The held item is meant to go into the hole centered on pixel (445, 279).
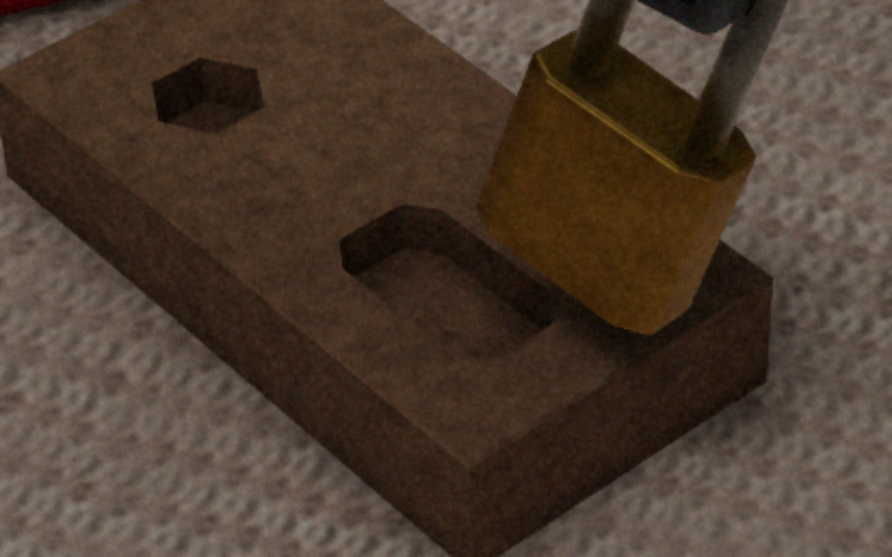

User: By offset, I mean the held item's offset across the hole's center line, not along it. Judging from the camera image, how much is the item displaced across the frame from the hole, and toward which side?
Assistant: 21.5 mm toward the right
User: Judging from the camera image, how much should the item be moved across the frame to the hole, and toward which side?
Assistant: 21.5 mm toward the left
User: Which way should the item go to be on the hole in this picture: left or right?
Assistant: left
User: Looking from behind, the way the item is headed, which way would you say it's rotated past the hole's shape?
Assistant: Counterclockwise.
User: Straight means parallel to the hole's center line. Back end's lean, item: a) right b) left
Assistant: a
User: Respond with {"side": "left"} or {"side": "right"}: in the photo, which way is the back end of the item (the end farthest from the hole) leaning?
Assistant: {"side": "right"}
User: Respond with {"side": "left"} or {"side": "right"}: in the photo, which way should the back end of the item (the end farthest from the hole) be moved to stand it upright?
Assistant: {"side": "left"}
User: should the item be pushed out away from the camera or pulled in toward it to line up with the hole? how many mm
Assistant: pushed out away from the camera, 17.2 mm
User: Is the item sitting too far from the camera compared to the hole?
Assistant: No
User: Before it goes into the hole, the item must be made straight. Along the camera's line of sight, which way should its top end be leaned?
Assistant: Toward the camera
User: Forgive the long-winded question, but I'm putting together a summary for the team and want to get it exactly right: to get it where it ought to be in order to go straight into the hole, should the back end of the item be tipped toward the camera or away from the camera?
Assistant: Toward
